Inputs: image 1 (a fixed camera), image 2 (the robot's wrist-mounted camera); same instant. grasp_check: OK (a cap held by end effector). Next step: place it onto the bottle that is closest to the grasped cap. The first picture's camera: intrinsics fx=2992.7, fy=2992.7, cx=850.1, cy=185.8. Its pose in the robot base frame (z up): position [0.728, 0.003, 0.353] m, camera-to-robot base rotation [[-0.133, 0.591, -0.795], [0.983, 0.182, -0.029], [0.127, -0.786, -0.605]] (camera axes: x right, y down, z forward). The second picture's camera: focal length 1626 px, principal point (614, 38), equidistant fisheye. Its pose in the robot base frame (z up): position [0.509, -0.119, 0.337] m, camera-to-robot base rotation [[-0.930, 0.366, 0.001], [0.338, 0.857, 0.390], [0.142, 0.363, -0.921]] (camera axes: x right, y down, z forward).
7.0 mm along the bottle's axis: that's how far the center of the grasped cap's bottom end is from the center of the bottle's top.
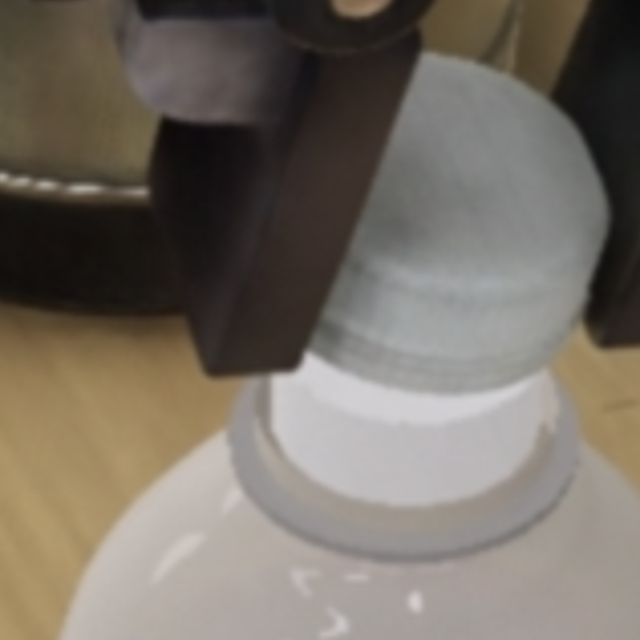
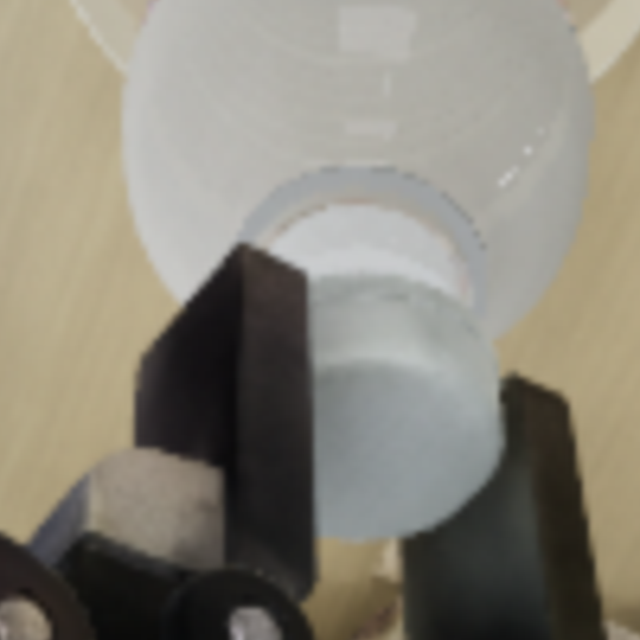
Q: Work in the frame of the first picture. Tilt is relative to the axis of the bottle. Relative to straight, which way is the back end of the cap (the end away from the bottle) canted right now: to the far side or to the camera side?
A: Camera side

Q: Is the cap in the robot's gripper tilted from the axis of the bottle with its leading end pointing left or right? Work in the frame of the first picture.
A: Left

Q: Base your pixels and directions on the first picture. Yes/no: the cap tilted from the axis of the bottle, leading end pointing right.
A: No
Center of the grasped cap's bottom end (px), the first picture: (413, 264)
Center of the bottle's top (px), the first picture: (411, 331)
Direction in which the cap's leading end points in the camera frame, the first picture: [-0.33, 0.70, 0.63]
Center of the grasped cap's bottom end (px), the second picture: (358, 374)
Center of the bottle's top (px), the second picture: (358, 339)
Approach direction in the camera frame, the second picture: [-0.14, -0.36, 0.92]
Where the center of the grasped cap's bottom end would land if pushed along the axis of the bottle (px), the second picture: (358, 338)
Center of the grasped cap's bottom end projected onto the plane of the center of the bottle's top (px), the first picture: (410, 330)
